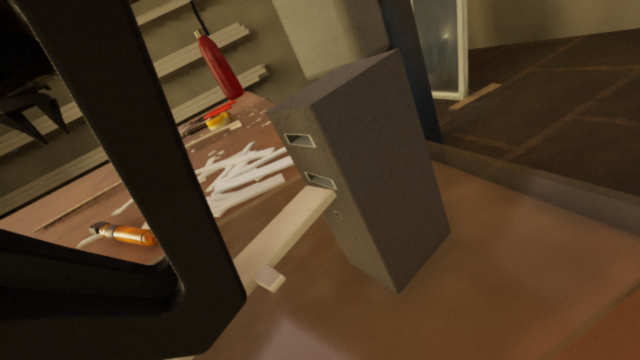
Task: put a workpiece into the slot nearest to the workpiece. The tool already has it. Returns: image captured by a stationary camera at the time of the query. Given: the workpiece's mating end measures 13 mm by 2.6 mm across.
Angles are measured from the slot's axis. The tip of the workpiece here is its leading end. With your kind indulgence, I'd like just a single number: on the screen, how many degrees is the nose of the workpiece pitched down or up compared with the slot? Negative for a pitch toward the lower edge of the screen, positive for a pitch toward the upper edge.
+7°
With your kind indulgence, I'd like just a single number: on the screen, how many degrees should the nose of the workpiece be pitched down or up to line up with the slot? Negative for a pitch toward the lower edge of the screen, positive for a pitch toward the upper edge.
-7°
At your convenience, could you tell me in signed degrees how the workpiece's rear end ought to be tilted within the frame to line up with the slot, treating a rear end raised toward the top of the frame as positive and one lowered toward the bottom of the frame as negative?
+7°
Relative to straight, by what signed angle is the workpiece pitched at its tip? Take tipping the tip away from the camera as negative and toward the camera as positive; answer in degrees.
-3°
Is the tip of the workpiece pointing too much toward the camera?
No
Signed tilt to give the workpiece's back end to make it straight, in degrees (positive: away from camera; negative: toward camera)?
+3°
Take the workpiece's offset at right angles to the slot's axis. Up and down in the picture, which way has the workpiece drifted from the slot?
Down
